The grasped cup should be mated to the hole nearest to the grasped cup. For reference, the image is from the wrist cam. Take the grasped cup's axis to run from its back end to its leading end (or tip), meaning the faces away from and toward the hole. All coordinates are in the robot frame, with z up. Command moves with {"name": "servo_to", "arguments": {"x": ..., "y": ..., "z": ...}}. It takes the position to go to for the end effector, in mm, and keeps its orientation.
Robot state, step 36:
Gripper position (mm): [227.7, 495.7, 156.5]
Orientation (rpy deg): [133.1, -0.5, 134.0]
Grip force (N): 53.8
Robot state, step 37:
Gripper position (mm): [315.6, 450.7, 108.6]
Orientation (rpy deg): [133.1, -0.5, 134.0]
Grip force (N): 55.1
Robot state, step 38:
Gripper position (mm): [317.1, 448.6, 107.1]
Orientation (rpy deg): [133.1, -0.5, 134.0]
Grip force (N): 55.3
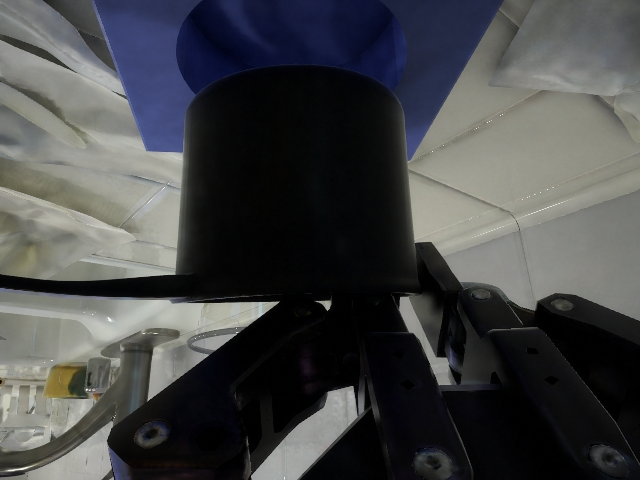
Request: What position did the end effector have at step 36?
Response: [227.7, 495.7, 156.5]

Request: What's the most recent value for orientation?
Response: [133.1, -0.5, 134.0]

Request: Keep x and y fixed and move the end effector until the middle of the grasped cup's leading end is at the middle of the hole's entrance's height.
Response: {"name": "servo_to", "arguments": {"x": 317.1, "y": 448.6, "z": 95.3}}
